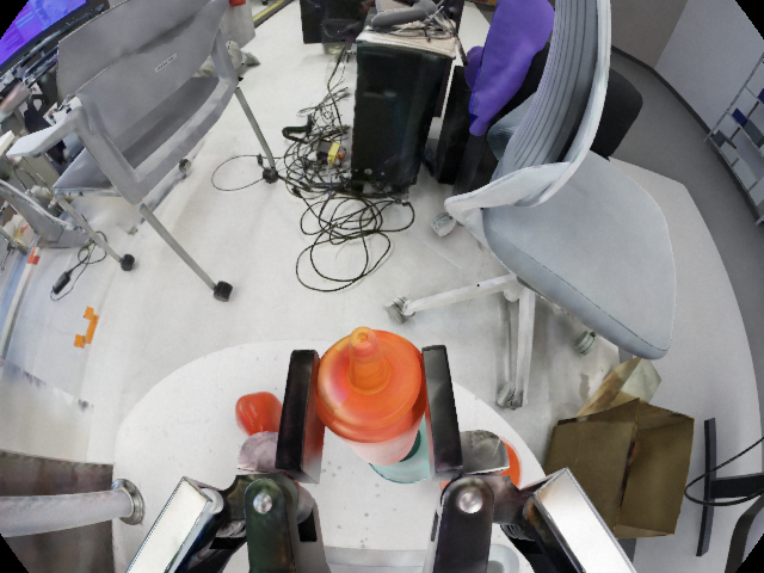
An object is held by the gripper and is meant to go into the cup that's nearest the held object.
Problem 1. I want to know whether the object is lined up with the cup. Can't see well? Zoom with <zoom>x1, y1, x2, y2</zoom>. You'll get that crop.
<zoom>230, 300, 480, 550</zoom>
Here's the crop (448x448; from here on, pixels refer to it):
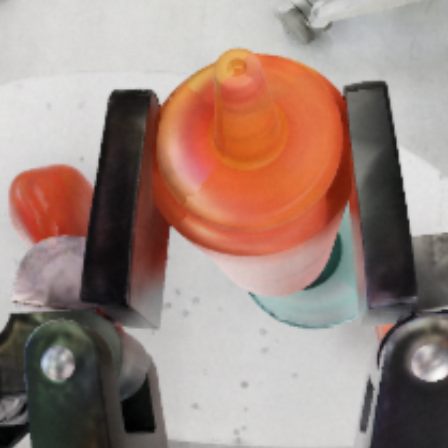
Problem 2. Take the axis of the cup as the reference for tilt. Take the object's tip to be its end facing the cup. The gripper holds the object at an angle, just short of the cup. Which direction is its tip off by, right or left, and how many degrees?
Right, 4 degrees
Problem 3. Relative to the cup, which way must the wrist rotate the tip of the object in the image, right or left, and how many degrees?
Left, 4 degrees
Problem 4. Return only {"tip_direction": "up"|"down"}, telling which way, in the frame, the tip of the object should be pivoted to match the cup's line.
{"tip_direction": "up"}
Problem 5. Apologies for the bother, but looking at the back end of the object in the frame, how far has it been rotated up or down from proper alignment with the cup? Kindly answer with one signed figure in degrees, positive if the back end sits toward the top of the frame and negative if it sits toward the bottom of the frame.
+7°
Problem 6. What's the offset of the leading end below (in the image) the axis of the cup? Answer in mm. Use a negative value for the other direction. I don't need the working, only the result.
-5.0
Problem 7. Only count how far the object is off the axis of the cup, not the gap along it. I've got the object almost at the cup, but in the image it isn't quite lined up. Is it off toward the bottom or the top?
top
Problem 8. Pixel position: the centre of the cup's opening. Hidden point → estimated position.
(318, 256)
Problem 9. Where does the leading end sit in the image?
(273, 241)
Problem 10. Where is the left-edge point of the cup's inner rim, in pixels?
(242, 256)
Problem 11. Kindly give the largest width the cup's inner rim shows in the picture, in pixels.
149 px
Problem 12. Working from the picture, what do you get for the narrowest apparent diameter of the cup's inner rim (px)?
139 px
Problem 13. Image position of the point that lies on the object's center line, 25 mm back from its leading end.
(271, 231)
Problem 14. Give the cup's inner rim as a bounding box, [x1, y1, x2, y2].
[242, 185, 391, 326]
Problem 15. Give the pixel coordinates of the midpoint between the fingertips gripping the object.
(252, 104)
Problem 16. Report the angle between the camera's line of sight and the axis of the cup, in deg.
8°
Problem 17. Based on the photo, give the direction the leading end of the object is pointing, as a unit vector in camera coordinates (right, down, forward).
[0.02, 0.55, 0.84]
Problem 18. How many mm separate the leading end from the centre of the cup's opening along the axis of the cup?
Can't tell exactly when looking along the axis: probably 0 to 19 mm. A look from the side would help.
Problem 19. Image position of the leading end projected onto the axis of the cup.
(321, 256)
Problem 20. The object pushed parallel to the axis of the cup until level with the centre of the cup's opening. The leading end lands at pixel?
(272, 241)
